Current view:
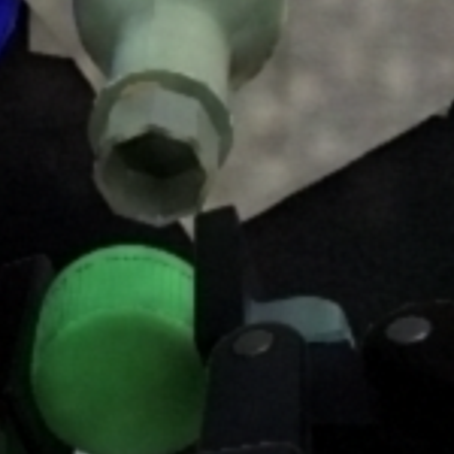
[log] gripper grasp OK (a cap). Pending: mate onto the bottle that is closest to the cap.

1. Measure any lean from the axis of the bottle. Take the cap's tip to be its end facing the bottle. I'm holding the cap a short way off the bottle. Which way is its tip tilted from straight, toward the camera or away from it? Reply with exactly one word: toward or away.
away
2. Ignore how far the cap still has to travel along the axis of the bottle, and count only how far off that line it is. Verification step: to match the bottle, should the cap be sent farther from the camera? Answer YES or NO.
NO
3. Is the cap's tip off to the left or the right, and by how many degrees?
The left, 4°
